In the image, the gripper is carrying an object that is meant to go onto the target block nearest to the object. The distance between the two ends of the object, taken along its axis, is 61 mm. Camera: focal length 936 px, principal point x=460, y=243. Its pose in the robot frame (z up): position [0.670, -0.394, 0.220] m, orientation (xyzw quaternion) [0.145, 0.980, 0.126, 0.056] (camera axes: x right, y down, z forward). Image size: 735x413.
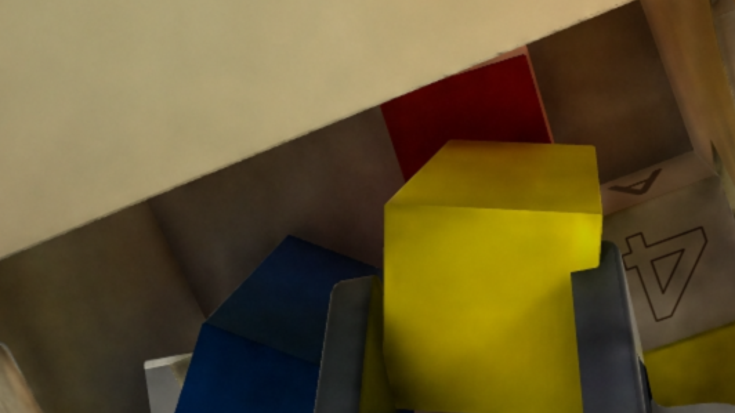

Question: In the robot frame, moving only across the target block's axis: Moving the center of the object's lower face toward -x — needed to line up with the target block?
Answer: no
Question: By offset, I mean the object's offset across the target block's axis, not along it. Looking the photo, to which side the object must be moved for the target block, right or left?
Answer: Left
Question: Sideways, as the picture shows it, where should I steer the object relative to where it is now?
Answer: Further left
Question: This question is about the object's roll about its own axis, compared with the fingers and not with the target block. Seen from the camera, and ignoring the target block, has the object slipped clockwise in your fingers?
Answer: Yes
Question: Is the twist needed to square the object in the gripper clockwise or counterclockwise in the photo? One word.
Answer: counterclockwise
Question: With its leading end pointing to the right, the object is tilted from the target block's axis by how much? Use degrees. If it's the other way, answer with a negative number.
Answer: 3
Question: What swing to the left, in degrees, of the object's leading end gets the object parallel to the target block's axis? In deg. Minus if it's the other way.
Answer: 3
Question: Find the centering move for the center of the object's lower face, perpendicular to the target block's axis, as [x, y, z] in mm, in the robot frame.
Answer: [4.4, -0.8, 0.0]
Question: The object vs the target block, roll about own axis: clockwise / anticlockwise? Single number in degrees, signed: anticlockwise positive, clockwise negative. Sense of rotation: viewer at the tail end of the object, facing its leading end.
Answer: -19
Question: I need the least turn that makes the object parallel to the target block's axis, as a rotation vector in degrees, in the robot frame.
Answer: [-1, -3, 0]
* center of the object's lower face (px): x=517, y=219
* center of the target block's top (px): x=495, y=221
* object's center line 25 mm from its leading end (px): x=508, y=255
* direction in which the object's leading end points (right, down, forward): [0.13, -0.26, 0.96]
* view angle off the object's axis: 14°
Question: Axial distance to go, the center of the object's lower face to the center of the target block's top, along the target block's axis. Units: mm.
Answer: Unclear from nearly end-on: about 0 to 8 mm. A look from the side would help.
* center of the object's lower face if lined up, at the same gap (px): x=495, y=222
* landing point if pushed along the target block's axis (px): x=517, y=218
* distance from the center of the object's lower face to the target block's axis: 4.5 mm
